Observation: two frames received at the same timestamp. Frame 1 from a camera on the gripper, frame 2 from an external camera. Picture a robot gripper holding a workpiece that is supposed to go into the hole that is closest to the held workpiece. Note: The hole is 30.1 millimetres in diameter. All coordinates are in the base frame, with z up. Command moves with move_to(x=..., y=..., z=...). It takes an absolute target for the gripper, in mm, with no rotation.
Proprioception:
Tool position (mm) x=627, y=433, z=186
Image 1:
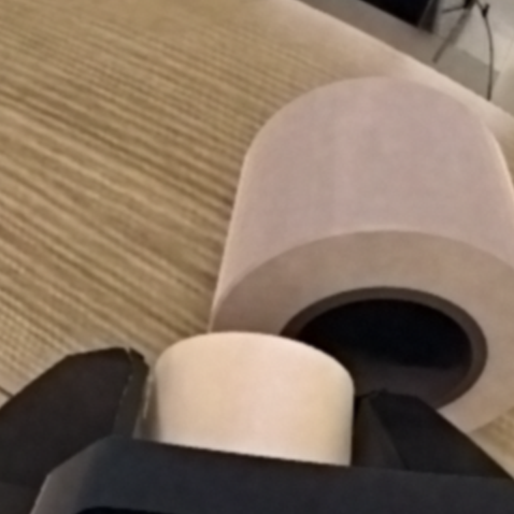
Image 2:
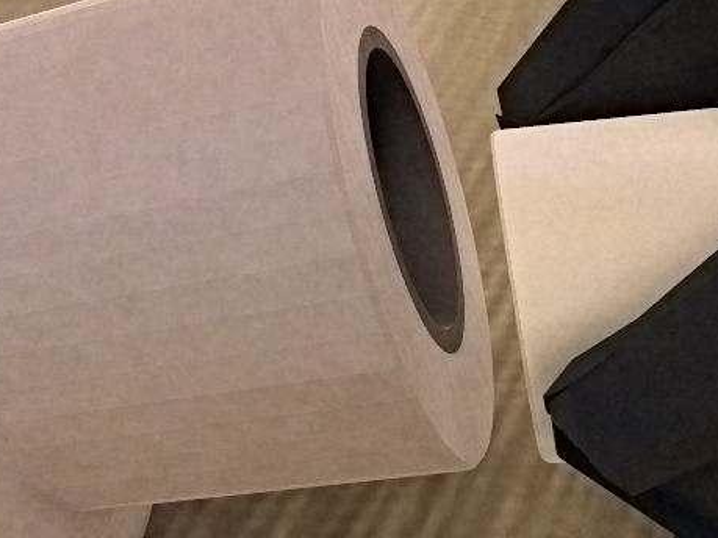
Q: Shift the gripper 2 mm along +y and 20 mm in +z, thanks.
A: move_to(x=627, y=435, z=206)
